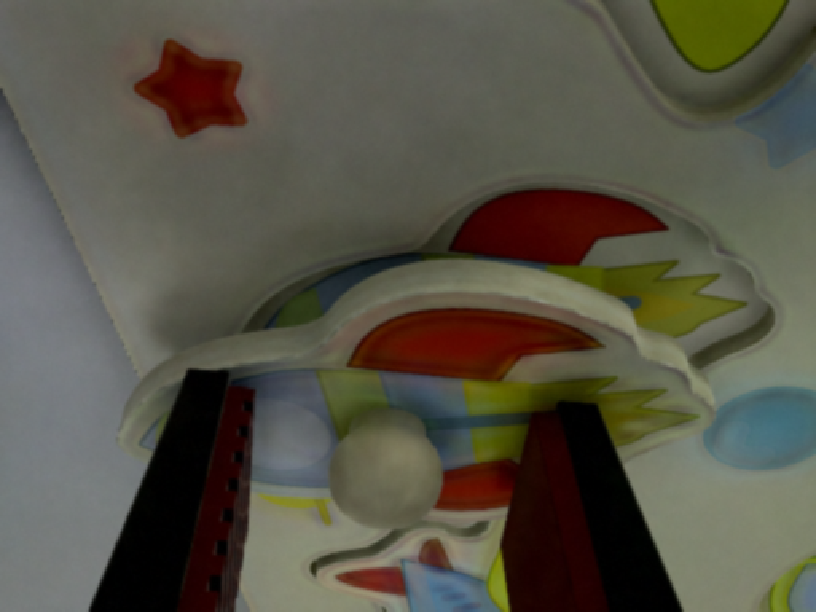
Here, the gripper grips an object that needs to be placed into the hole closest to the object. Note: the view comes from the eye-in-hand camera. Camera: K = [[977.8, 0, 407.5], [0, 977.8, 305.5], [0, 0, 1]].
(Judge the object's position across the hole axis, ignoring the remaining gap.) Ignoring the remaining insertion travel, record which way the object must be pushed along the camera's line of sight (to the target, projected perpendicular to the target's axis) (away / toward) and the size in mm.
Away, 4 mm

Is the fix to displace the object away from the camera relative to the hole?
Yes

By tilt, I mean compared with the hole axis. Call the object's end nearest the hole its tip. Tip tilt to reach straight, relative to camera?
6.1° away from the camera.

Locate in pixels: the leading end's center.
(414, 394)

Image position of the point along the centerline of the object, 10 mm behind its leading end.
(413, 466)

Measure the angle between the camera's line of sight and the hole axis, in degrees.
44.3°

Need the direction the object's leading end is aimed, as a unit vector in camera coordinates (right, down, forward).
[0.02, -0.75, 0.66]

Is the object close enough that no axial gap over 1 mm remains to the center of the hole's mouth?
no

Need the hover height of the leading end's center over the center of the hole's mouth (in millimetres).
15 mm

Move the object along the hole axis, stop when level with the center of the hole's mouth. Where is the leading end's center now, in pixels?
(415, 312)
